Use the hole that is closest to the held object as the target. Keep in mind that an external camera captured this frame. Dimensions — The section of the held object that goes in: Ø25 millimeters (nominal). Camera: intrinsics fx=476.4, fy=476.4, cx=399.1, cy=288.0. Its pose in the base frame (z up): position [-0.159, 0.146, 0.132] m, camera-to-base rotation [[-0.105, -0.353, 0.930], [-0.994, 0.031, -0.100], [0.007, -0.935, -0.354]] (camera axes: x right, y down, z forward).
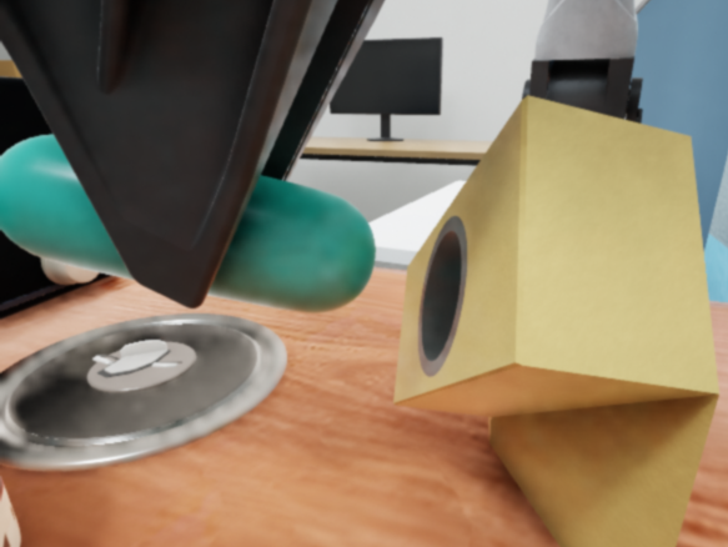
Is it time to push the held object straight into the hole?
Not yet. Tilt the held object's rear end 2 degrees down in the image and 6 degrees closer to the camera, pivoting on its leading end. Move the held object 4.0 mm down in the image and 3.4 mm farther from the camera. Then push it straight in.
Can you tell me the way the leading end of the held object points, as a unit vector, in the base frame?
[-0.11, -0.97, -0.21]
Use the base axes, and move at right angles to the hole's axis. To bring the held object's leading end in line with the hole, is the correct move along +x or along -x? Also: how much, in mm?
+x, 2.0 mm
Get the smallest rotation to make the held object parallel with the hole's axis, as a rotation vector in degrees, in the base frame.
[0, -1, 6]
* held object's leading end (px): (374, 265)
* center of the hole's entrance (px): (439, 295)
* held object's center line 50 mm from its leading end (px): (125, 212)
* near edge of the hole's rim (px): (458, 300)
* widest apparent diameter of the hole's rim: 132 px
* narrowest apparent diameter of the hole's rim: 34 px
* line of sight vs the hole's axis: 75 degrees
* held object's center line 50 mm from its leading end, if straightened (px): (110, 219)
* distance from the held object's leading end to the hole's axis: 5.2 mm
